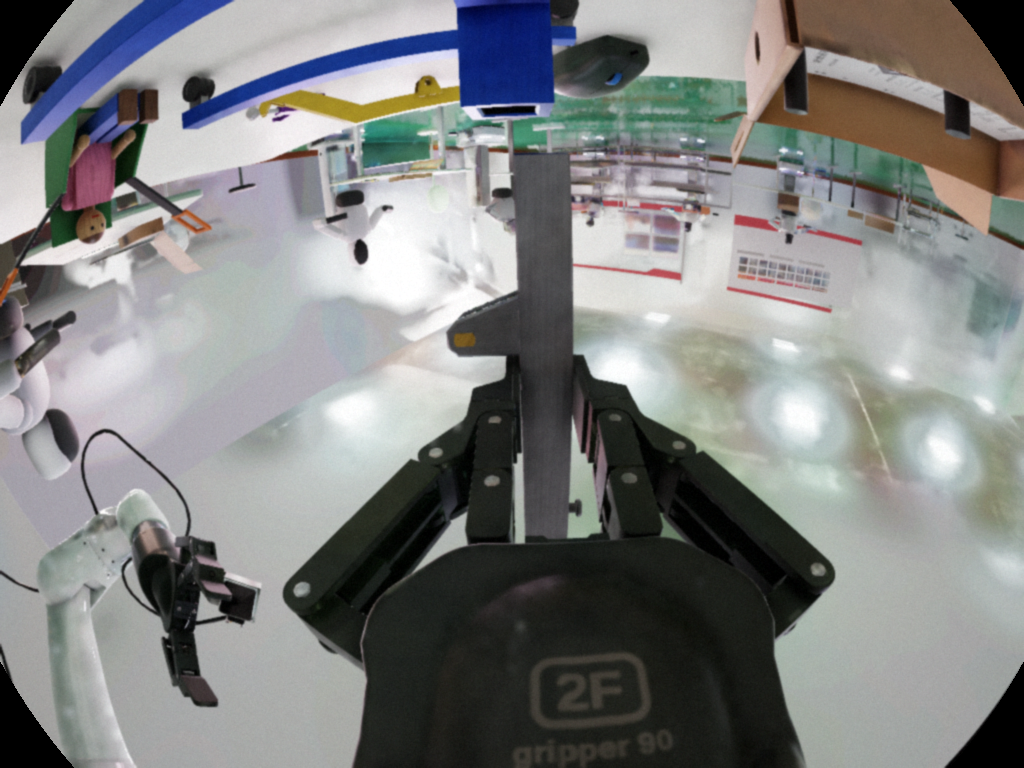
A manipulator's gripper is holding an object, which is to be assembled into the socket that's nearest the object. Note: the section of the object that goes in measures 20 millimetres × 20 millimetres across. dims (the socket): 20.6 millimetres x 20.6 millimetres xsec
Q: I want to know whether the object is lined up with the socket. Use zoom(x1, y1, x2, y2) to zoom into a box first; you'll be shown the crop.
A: zoom(360, 20, 700, 360)
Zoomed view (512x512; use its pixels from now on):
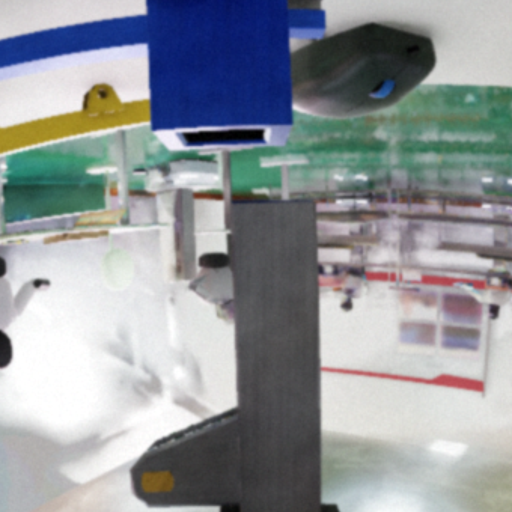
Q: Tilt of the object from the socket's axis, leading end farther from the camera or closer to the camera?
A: farther
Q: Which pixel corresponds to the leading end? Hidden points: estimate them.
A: (271,208)
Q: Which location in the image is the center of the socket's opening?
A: (224,137)
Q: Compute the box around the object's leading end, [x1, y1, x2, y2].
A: [229, 199, 316, 216]
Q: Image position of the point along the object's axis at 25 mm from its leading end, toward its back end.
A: (274,304)
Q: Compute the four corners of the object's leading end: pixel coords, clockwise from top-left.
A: (229,200), (316,199), (307,215), (231,216)
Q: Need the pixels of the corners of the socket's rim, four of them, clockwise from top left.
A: (177,132), (268,128), (266,143), (186,146)
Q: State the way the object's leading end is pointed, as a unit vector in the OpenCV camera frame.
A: [-0.04, -0.94, -0.34]
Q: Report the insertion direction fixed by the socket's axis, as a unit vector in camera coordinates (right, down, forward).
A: [-0.04, -0.88, -0.48]
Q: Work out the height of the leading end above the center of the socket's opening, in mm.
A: 19.4
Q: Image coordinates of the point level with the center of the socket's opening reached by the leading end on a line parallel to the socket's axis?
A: (268,134)
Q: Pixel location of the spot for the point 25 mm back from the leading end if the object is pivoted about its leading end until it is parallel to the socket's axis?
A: (273,304)
